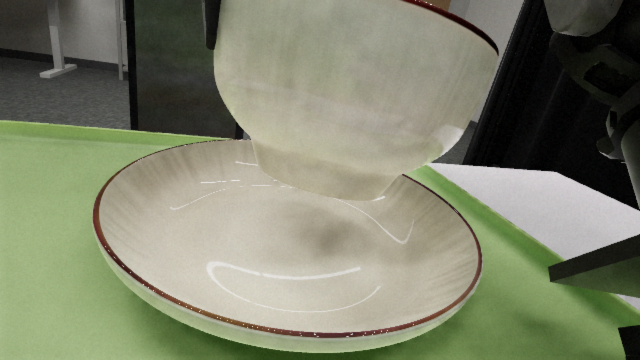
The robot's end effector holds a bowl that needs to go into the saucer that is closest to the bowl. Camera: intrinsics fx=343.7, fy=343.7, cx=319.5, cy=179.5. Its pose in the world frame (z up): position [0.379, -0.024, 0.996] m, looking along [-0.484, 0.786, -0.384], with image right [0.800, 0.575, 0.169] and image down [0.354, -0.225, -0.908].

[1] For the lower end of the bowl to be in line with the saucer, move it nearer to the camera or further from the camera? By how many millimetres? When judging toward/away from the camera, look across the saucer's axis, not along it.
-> further, 13 mm
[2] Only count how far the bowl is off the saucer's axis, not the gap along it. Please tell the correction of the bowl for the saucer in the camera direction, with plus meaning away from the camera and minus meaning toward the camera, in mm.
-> +13 mm
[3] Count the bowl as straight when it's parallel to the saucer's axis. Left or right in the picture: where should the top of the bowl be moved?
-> Left
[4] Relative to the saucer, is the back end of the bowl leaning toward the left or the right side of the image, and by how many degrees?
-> Toward the right side, 4 degrees
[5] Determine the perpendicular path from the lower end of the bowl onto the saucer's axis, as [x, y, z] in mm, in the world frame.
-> [-13.5, 6.6, 0.0]
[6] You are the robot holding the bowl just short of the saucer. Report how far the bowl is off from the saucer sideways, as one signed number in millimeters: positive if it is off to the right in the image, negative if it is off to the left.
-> +8 mm
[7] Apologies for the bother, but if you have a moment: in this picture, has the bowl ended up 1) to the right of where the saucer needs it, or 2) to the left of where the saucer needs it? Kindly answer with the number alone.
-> 1
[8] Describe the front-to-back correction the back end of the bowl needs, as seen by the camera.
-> Leaning toward the camera
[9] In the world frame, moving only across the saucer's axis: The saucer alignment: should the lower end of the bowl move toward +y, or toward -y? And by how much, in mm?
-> +y, 7 mm
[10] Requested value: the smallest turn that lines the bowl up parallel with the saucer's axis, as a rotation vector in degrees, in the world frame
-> [10, 2, 0]
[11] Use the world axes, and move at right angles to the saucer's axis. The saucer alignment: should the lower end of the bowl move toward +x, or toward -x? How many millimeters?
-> -x, 13 mm
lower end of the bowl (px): (319, 178)
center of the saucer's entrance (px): (300, 194)
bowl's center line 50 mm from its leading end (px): (346, 69)
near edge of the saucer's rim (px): (270, 327)
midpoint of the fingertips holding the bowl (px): (221, 47)
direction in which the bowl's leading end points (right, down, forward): [-0.24, 0.95, 0.22]
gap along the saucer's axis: 16 mm
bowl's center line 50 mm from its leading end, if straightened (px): (339, 67)
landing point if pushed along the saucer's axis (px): (313, 209)
